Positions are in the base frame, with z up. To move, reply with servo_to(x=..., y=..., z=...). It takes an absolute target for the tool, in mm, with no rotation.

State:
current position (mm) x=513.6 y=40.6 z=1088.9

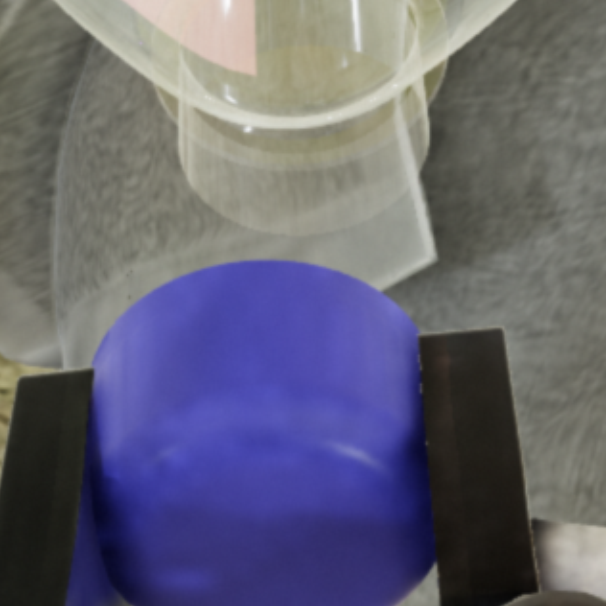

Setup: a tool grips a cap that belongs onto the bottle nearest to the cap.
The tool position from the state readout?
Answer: x=513.6 y=40.6 z=1088.9
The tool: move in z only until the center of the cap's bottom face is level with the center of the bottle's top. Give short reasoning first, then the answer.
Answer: Now at x=513.6 y=40.6 z=1088.9
Move by x=0.0 y=0.0 z=-33.7
x: 513.6 + 0.0 = 513.6
y: 40.6 + 0.0 = 40.6
z: 1088.9 - 33.7 = 1055.2
So: servo_to(x=513.6, y=40.6, z=1055.2)
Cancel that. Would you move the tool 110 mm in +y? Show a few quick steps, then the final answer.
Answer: Now at x=513.6 y=40.6 z=1088.9
Move by x=0.0 y=110.0 z=0.0
x: 513.6 + 0.0 = 513.6
y: 40.6 + 110.0 = 150.6
z: 1088.9 + 0.0 = 1088.9
So: servo_to(x=513.6, y=150.6, z=1088.9)
